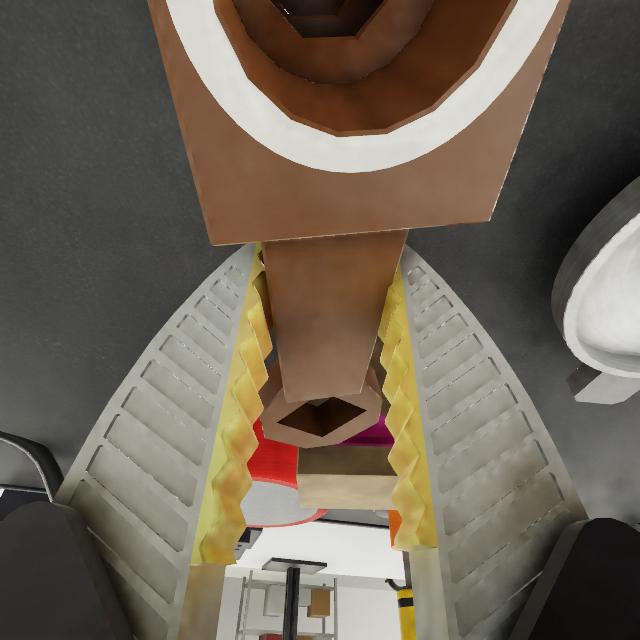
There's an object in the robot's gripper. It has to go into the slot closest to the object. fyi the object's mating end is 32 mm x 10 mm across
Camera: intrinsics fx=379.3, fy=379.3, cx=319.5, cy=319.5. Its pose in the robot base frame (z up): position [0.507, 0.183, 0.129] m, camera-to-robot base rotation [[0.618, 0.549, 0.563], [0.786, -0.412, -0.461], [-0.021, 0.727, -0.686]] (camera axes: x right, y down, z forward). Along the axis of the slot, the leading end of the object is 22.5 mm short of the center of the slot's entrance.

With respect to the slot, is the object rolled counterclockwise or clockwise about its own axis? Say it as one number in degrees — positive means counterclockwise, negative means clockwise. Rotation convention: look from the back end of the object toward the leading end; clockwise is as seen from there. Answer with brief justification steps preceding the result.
Across its leading end, its midline runs from [298, 434] to [341, 428]
Matched to the slot, that would run from [298, 430] to [341, 431]
So it's rolled about 10° counterclockwise
So: 10

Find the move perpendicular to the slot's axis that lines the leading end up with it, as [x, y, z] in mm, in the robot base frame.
[10.4, 13.4, -12.4]

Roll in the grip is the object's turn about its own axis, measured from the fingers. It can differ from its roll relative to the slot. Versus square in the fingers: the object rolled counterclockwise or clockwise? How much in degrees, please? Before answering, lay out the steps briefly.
Across its leading end, its midline runs from [298, 434] to [341, 428]
Square in the fingers, that would run from [298, 430] to [341, 431]
So it's rolled about 10° counterclockwise
So: counterclockwise, 10°

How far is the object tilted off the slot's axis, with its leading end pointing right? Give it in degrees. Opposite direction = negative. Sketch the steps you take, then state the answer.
Leading end at [319, 431]
50 mm back along its center line: [318, 319]
If it were straight, that would be at [318, 318]
The difference has a component of 0.5 px right
At about 4.74 px/mm, that's 0.5 / 4.74 = 0.1 mm
Its back end leans asin(0.1 / 50) = 0° that way
So: 0

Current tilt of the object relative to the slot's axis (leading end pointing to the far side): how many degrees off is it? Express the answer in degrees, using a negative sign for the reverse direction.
0

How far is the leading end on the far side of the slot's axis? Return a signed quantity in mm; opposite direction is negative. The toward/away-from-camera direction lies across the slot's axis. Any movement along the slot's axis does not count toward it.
-14.1

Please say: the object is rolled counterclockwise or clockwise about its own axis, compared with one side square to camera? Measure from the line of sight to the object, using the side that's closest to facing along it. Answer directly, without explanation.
counterclockwise

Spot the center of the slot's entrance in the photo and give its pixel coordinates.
[366, 429]

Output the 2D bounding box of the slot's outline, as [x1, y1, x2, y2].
[321, 415, 413, 444]

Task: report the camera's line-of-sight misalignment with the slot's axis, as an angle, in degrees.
28°

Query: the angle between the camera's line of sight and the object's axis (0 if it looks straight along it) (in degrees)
27°

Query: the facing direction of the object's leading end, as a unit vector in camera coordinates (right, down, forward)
[0.00, 0.68, 0.73]

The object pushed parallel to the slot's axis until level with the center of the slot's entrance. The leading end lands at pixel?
[320, 461]

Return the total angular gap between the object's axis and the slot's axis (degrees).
0°
